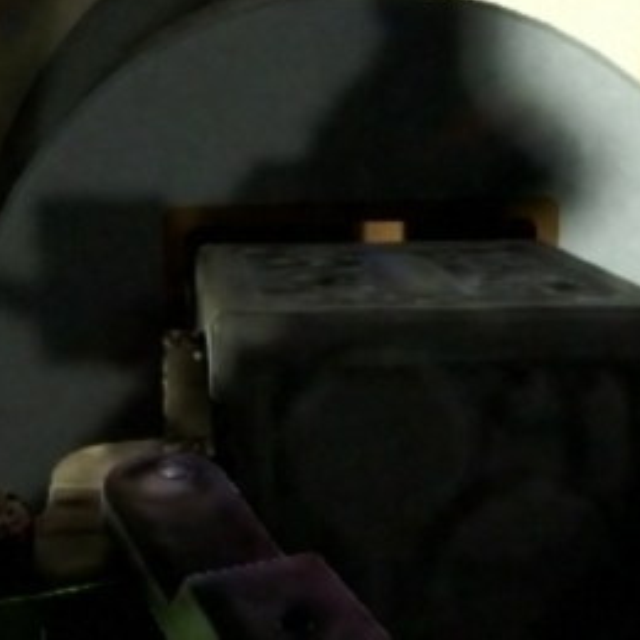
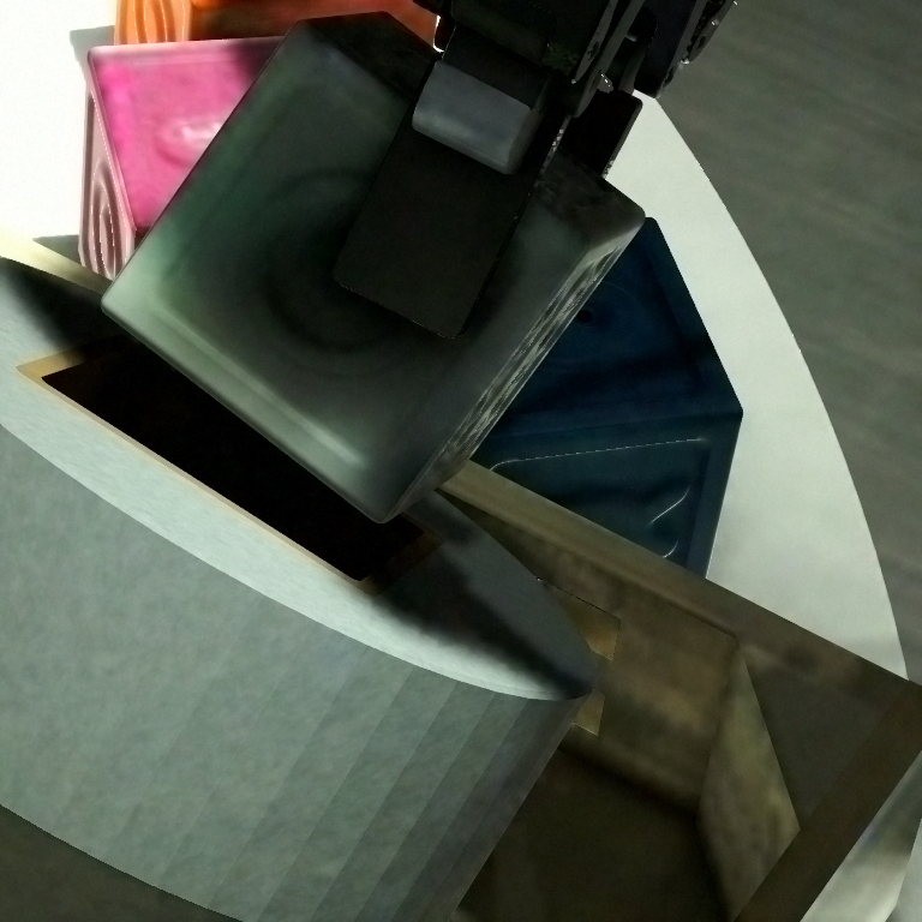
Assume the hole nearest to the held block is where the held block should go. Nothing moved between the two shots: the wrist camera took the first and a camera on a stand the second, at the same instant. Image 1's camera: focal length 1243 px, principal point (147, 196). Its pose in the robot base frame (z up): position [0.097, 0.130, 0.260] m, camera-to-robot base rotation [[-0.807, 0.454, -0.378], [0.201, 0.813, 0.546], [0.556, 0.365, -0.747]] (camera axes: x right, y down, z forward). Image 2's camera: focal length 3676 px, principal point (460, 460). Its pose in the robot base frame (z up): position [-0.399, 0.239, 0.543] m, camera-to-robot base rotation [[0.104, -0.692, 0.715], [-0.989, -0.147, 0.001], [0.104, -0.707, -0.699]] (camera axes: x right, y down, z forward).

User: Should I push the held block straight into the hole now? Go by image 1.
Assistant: Not yet. Swing the held block's rear end 3.9° left and 4.1° away from the camera, pivoting on its leading end. Then push it straight in.
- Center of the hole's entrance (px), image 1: (359, 392)
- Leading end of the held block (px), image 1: (370, 415)
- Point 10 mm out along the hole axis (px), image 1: (367, 414)
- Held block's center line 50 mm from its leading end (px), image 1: (445, 539)
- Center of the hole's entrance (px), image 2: (240, 458)
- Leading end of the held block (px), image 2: (281, 396)
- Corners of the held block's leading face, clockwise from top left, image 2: (92, 307), (192, 275), (455, 478), (380, 530)
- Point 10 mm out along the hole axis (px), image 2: (272, 404)
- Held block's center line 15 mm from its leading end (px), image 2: (336, 320)
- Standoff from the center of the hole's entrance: 0.0118 m
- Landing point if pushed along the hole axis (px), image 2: (243, 460)
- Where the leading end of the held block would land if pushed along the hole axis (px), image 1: (361, 388)
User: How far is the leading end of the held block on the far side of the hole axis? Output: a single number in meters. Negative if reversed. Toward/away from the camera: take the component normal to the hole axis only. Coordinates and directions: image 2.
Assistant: -0.0003
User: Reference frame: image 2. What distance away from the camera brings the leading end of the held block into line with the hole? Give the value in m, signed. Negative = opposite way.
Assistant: 0.0003
